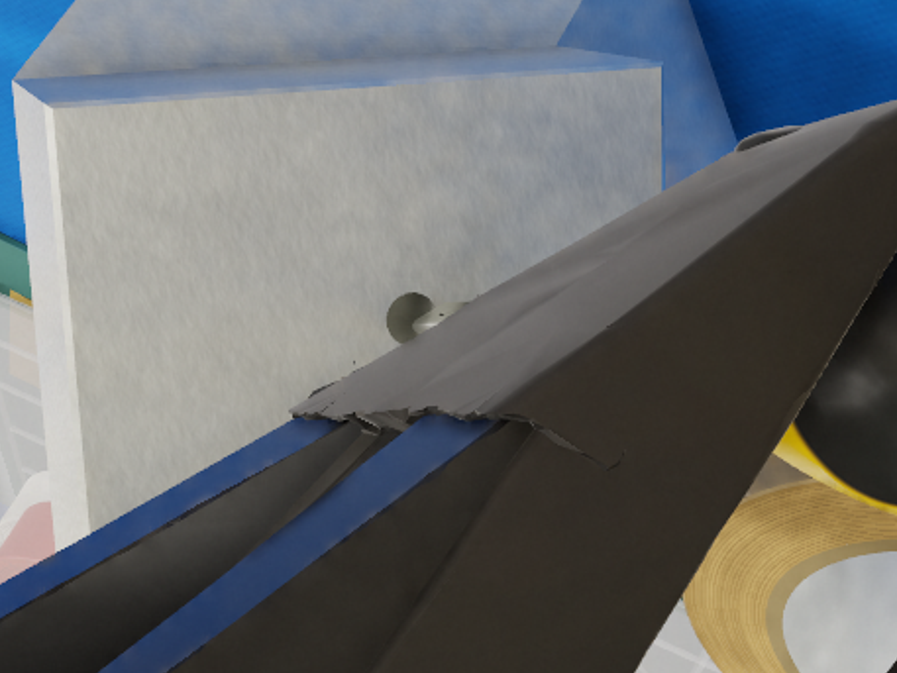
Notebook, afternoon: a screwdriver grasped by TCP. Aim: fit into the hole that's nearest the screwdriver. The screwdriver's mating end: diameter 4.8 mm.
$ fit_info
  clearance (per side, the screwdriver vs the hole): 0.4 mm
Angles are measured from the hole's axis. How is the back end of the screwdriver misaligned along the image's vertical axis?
Tilted up

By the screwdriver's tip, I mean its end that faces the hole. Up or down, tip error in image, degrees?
Down 11°

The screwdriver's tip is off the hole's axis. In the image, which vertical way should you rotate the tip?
Up
